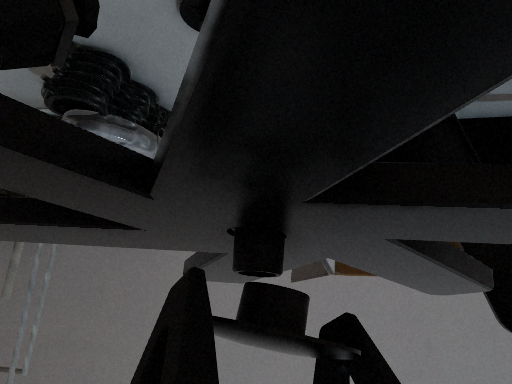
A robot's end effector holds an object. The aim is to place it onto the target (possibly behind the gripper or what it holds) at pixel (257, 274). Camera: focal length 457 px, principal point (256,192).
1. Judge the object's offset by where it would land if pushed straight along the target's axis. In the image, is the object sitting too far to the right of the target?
Yes
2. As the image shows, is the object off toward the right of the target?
Yes
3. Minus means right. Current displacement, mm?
-6.1 mm
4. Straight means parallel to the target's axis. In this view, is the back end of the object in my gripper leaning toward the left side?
Yes
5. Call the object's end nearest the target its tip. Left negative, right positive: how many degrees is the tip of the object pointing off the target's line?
8°
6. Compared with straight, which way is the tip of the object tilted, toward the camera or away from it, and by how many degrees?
Away from the camera, 2°
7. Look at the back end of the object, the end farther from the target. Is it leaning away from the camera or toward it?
Toward it
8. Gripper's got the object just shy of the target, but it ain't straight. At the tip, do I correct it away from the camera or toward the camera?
Toward
